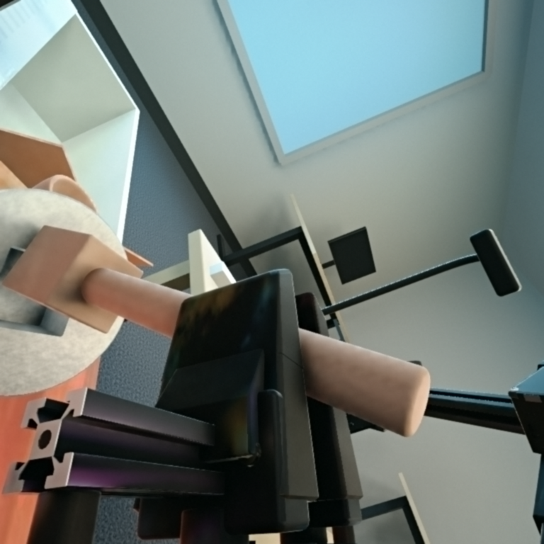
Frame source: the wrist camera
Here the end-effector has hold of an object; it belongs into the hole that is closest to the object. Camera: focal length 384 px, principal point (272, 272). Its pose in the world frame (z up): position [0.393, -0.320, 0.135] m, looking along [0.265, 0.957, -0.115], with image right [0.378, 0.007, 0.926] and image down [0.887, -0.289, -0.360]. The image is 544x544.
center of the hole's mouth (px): (38, 294)
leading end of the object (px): (52, 270)
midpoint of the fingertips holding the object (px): (251, 299)
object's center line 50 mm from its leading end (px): (130, 296)
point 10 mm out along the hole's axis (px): (49, 297)
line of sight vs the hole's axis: 23.0°
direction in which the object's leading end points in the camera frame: [-0.81, -0.17, 0.56]
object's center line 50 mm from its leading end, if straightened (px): (122, 288)
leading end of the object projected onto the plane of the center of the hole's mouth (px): (49, 269)

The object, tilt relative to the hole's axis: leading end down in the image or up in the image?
up

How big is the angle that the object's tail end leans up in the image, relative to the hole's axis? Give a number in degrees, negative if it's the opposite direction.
-1.8

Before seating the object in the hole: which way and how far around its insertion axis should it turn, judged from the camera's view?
counterclockwise 13.4°

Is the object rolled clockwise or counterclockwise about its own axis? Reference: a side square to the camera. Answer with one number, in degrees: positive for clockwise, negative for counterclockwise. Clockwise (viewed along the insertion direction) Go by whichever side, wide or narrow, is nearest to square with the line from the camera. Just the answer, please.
11.1

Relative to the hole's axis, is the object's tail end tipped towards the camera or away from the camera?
away

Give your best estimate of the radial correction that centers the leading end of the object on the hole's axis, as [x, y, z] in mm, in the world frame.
[6.8, -4.7, -6.0]

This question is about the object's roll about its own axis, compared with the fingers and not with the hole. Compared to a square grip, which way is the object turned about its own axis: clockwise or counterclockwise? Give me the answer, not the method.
clockwise

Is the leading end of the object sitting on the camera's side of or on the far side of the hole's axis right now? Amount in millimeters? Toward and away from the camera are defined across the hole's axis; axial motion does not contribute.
far side, 0.1 mm

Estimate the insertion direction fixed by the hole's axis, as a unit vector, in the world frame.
[-0.24, 0.61, -0.76]
